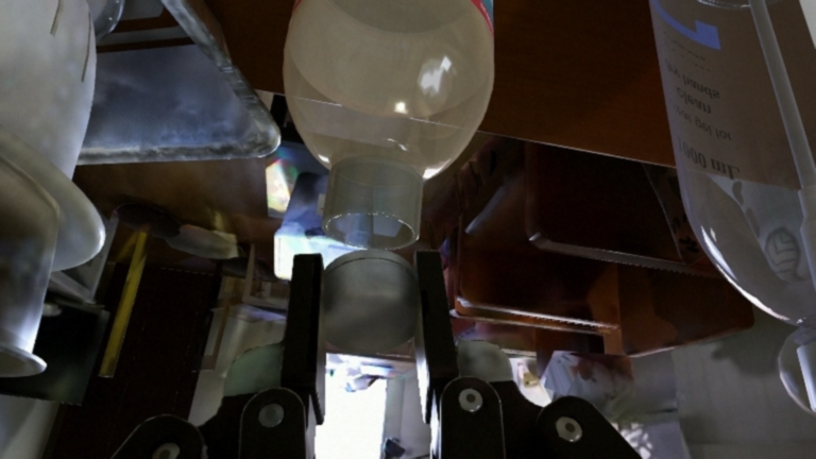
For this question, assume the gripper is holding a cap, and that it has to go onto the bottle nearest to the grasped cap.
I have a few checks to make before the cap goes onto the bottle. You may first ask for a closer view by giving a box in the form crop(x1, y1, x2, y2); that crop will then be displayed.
crop(290, 160, 470, 340)
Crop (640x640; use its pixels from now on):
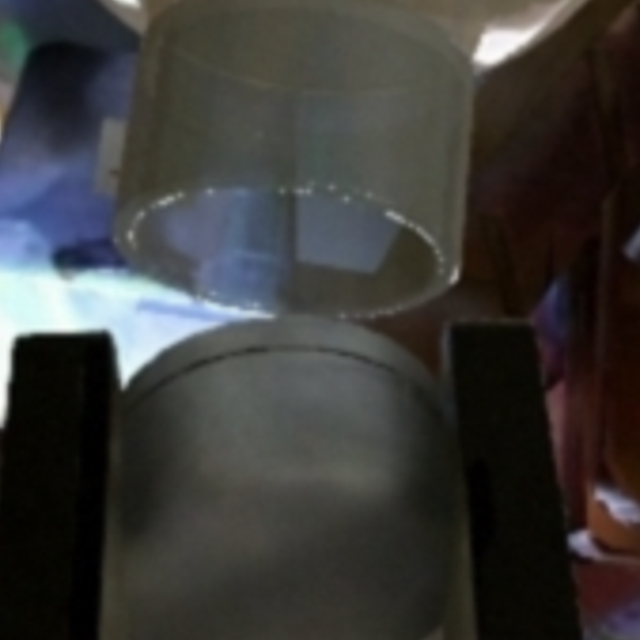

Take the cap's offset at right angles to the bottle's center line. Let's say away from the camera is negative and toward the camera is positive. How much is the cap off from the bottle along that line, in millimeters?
-11.0 mm

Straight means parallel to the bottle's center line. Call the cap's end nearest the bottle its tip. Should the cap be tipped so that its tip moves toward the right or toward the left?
Its tip should move toward the right.

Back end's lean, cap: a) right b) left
a

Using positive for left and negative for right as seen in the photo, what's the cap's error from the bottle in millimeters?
-1.1 mm

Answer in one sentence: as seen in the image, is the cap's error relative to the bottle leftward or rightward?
Its error is rightward.

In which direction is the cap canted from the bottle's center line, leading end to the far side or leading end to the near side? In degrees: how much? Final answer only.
far side, 26.5°

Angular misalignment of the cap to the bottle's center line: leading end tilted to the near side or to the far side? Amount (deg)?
far side, 26.5°
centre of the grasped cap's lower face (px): (279,435)
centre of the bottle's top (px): (285,256)
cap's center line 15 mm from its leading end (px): (287,589)
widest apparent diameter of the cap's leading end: 344 px
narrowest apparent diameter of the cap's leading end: 233 px
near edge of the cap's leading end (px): (283,309)
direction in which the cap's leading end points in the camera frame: [-0.10, -0.65, 0.75]
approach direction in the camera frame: [0.08, -0.91, 0.40]
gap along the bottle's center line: 10.4 mm
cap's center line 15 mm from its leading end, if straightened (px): (257,628)
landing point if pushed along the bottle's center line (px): (293,311)
